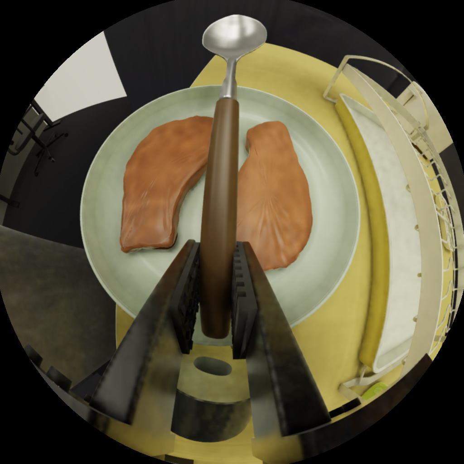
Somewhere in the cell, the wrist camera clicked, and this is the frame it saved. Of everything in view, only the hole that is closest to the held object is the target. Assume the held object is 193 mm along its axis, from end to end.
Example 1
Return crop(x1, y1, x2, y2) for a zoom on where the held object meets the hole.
crop(140, 210, 340, 410)
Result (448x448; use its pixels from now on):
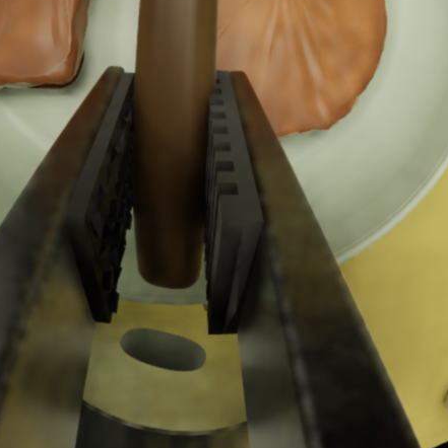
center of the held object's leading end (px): [169, 278]
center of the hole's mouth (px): [163, 348]
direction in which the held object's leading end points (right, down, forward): [-0.05, 0.99, 0.12]

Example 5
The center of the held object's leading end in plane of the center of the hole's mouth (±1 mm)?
no
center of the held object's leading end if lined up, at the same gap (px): [180, 285]
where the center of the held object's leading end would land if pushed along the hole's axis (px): [154, 341]

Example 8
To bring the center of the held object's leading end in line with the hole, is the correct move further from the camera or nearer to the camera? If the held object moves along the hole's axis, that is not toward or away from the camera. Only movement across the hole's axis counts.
nearer

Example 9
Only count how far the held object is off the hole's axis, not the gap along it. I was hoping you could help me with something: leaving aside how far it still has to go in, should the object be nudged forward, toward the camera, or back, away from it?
forward

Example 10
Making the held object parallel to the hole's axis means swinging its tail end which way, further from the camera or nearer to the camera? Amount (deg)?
21 deg further

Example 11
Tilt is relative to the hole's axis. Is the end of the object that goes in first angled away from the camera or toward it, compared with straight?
away
